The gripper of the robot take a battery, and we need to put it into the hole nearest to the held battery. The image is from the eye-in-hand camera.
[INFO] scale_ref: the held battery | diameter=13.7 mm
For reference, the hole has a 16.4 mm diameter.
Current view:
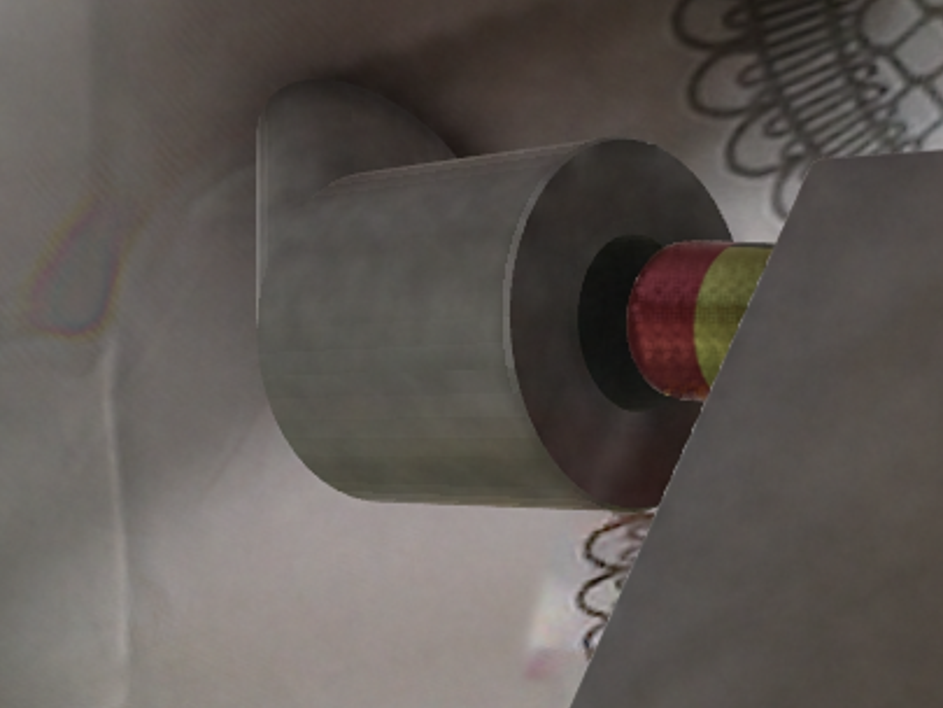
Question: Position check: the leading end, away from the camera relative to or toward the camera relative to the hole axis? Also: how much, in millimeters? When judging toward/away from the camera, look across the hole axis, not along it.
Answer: Toward, 5.4 mm
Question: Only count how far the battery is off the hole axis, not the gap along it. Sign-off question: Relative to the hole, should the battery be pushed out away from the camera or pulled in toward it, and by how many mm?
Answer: Out away from the camera, 5.4 mm
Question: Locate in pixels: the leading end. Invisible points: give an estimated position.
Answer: [656, 318]
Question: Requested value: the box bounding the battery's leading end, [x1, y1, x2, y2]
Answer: [613, 250, 698, 386]
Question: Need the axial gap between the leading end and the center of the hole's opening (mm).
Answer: 6.8 mm
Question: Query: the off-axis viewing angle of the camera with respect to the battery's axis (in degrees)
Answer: 52.0°
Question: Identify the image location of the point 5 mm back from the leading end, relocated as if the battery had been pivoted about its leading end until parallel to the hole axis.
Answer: [702, 315]
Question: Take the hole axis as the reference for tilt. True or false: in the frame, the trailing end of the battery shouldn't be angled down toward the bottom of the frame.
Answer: True
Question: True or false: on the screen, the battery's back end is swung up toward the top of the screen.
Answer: False
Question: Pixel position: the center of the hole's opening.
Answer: [637, 322]
